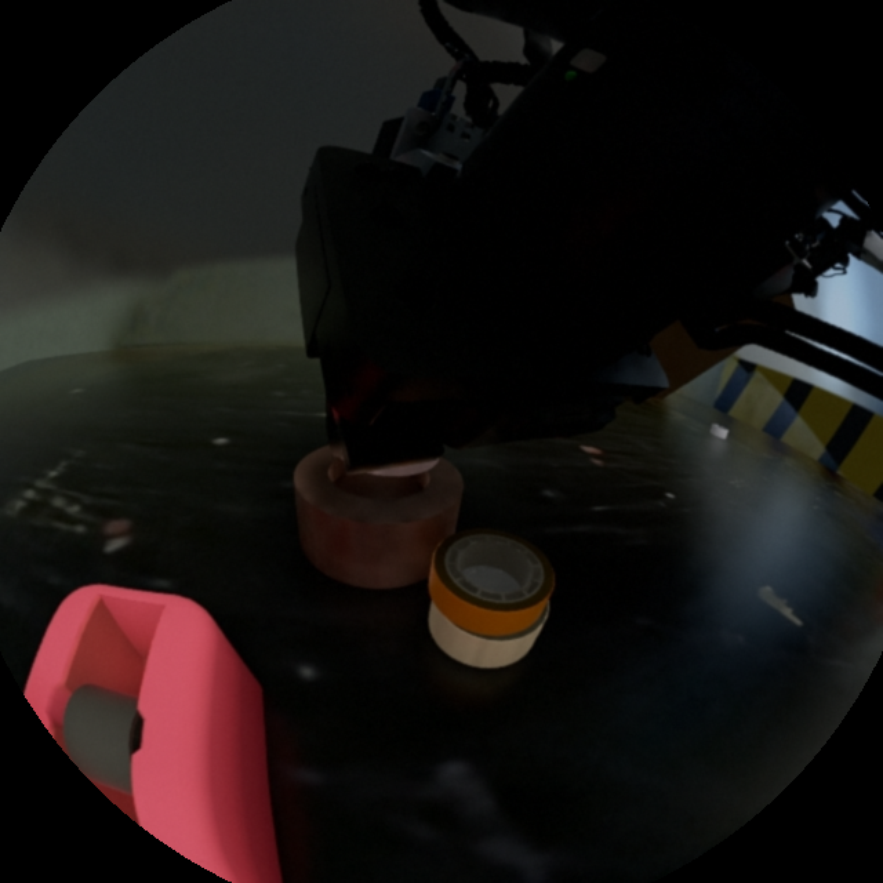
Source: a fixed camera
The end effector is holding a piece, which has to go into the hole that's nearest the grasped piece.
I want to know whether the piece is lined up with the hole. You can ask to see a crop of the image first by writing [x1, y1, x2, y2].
[310, 390, 500, 580]
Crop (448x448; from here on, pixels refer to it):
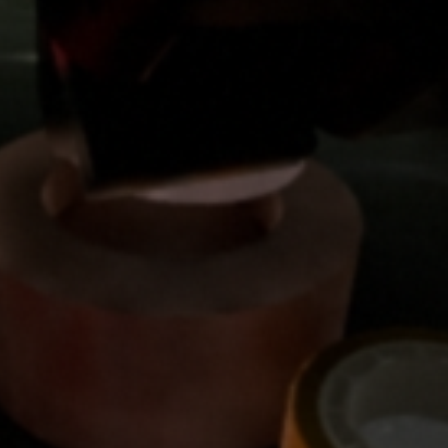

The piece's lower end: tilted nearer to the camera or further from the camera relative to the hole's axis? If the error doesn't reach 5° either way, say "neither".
neither
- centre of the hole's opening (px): [162, 193]
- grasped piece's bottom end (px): [185, 147]
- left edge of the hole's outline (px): [44, 184]
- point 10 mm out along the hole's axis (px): [165, 145]
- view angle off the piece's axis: 66°
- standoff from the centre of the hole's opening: 10.1 mm
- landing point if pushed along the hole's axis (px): [182, 195]
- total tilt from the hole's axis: 1°
